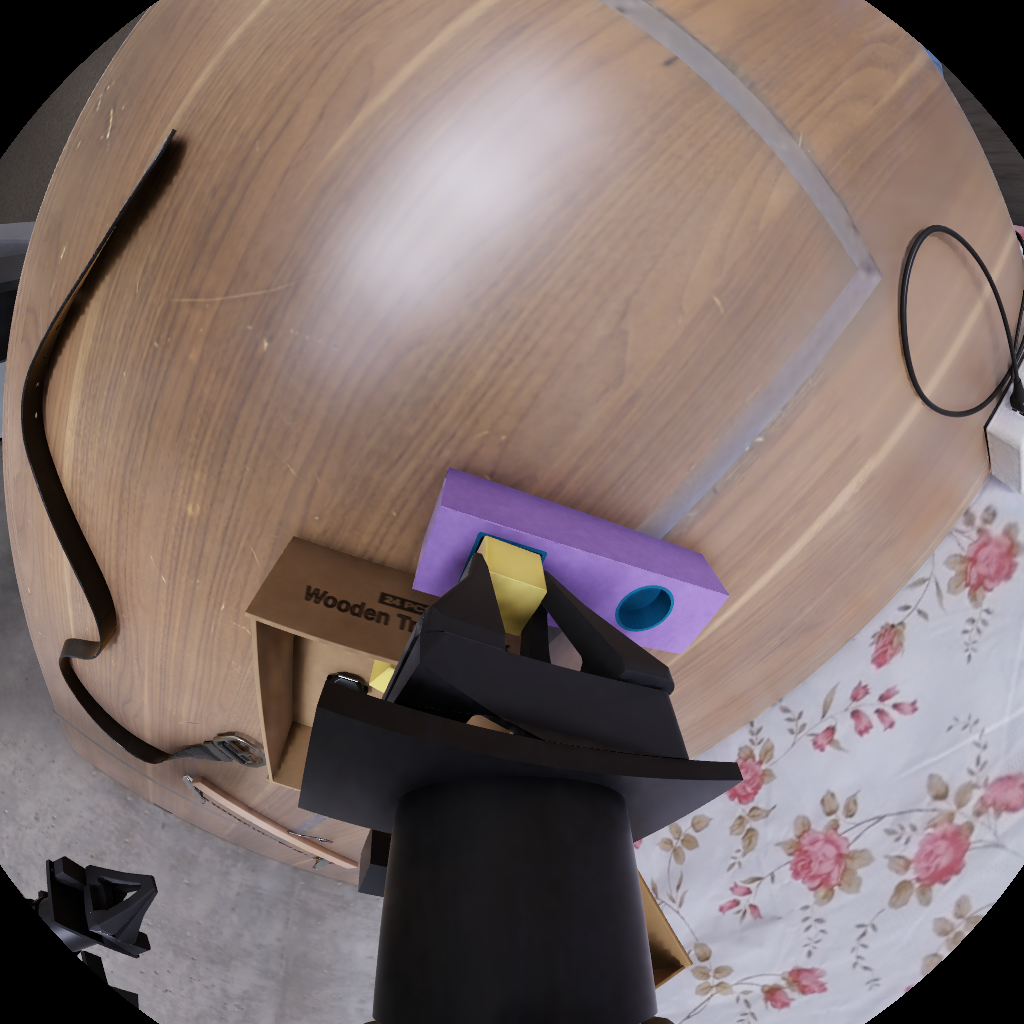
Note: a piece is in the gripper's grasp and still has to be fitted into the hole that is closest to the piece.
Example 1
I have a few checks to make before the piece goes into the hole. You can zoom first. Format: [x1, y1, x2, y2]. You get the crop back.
[430, 490, 570, 630]
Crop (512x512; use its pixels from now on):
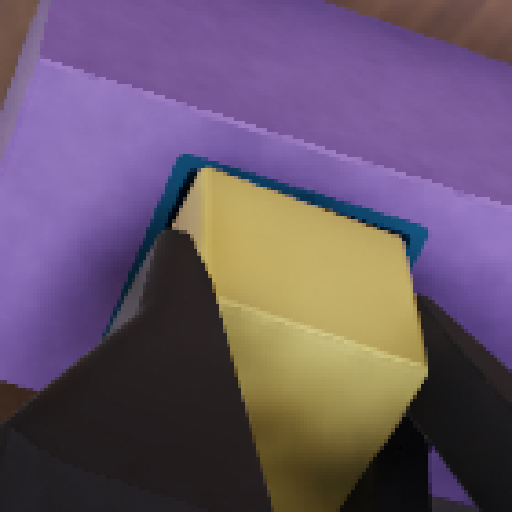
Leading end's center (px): (259,284)
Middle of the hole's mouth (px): (260,293)
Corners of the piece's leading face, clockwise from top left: (202,161), (406,236), (311,394), (118,329)
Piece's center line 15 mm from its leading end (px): (264,363)
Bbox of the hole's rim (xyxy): [113, 167, 413, 404]
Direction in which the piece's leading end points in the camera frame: [-0.06, -0.47, 0.88]
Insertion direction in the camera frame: [-0.04, -0.49, 0.87]
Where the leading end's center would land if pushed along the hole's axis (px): (259,266)
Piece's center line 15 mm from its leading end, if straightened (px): (263,365)

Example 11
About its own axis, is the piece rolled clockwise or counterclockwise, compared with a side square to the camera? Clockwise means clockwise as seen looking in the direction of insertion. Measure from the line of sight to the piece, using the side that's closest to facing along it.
Clockwise

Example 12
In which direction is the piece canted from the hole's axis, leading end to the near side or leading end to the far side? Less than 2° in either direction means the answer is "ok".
ok

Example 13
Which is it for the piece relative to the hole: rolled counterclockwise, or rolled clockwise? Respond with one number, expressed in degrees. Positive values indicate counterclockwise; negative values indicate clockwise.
-4

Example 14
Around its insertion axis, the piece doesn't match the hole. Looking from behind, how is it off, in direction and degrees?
Clockwise by 4°

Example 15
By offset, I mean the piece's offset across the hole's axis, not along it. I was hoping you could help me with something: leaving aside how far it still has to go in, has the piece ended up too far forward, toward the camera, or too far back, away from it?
forward
